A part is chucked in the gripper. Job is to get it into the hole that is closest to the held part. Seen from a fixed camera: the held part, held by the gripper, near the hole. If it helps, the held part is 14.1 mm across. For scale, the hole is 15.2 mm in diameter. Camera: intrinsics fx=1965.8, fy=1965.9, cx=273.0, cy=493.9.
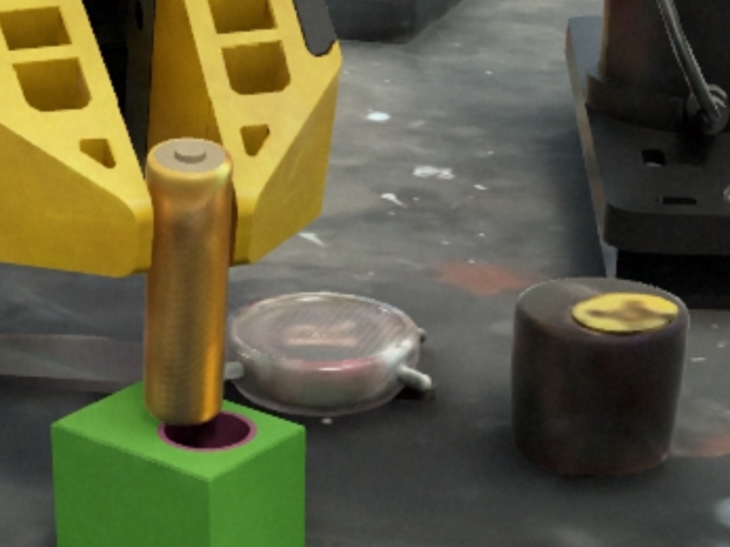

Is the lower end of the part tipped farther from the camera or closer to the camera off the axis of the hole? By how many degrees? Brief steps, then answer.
If it were straight, the part would be seen about 66° from end-on
It's seen about 56° from end-on
Its top leans 66 - 56 = 10° closer to the camera, so its lower end points farther from the camera
Answer: farther, 10°

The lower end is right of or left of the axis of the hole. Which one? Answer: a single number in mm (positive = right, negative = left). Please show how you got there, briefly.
Lower end at [183, 405], hole at [207, 430]
Gap along the axis ≈ 2.0 mm
Pushed straight in, it lands at [183, 415]
Its miss has a component of 23.4 px left
Scale that way ≈ 5.65 px/mm
Offset = 23.4 / 5.65 = 4.1 mm
Answer: -4.1

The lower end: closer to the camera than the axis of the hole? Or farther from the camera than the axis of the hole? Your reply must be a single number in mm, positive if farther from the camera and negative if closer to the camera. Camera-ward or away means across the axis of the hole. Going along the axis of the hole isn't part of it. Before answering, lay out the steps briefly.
Lower end at [183, 405], hole at [207, 430]
Gap along the axis ≈ 2.0 mm
Pushed straight in, it lands at [183, 415]
Its miss has a component of 15.4 px farther from the camera
Scale that way ≈ 2.37 px/mm
Offset = 15.4 / 2.37 = 6.5 mm
Answer: +6.5

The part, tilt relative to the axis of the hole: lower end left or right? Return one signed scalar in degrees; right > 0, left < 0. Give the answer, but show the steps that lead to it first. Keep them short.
Lower end at [183, 405]
50 mm back along its center line: [190, 150]
If it were straight, that would be at [177, 131]
The difference has a component of 12.3 px right
At about 6.07 px/mm, that's 12.3 / 6.07 = 2.0 mm
Its top leans asin(2.0 / 50) = 2° that way, so its lower end points left
Answer: -2
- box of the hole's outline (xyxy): [163, 412, 250, 448]
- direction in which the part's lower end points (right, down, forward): [-0.05, 0.80, 0.60]
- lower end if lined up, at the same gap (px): [206, 419]
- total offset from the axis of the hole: 7.7 mm
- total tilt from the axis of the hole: 10°
